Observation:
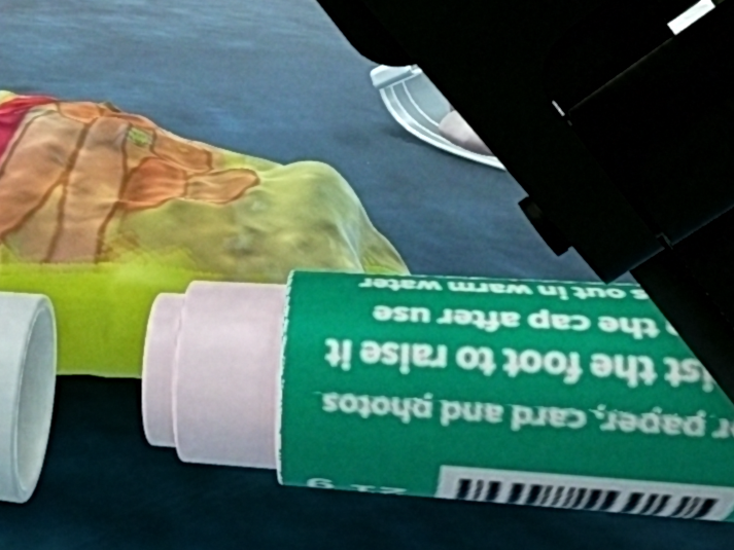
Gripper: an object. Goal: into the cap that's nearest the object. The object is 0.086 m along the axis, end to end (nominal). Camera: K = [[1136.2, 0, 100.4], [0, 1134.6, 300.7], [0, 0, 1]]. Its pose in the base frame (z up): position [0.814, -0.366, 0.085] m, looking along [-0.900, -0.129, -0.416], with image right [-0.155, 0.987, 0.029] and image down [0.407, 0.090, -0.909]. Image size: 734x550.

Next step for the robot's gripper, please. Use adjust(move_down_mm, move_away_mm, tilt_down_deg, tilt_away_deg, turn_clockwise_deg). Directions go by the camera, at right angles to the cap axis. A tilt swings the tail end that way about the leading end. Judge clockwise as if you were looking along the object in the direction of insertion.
adjust(5.2, 0.8, 2, 5, 0)

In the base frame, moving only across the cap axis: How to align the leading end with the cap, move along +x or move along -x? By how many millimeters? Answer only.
+x, 1.8 mm

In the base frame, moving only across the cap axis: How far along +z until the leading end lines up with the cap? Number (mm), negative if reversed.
-5.0

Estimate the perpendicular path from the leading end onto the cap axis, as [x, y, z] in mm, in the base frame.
[1.8, 0.0, -5.0]

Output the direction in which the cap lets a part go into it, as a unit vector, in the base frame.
[0.00, -1.00, 0.00]

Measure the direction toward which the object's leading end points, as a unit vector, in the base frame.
[-0.07, -1.00, -0.08]

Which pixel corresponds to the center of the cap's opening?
[37, 398]

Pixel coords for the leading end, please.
[155, 368]

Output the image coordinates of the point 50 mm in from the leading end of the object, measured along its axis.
[583, 395]

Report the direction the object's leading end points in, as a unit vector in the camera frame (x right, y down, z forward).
[-0.97, -0.05, 0.22]

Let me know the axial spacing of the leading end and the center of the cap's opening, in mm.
14.6 mm

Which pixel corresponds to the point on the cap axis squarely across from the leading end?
[152, 410]

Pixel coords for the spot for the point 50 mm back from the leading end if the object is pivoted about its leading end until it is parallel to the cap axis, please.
[572, 410]

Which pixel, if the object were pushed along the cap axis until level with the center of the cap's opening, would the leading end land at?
[40, 357]

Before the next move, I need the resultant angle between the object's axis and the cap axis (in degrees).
6 deg
